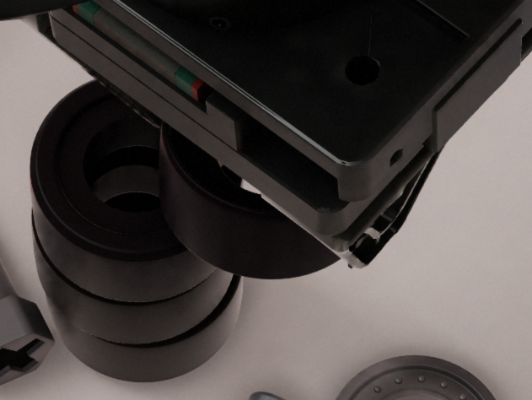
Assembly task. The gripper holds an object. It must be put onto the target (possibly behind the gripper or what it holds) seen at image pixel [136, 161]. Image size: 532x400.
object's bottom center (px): (266, 195)
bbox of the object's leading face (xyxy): [159, 111, 374, 283]
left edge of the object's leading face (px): (158, 191)
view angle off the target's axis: 27 degrees
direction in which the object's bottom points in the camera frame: [-0.08, 0.60, 0.79]
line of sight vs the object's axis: 37 degrees
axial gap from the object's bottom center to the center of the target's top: 6.6 mm
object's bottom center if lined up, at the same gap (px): (136, 146)
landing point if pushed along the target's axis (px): (266, 209)
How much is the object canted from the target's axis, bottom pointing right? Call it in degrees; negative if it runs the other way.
-2
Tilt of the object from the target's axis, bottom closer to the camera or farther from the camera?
closer
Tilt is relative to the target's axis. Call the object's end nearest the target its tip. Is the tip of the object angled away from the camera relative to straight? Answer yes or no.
no
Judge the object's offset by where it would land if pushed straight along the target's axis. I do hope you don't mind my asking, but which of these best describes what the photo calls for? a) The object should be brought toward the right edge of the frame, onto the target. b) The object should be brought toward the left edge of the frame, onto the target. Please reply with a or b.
b
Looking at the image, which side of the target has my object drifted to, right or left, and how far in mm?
Right, 27.2 mm
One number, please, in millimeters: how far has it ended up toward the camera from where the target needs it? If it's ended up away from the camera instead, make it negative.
+10.8 mm
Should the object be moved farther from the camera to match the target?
Yes
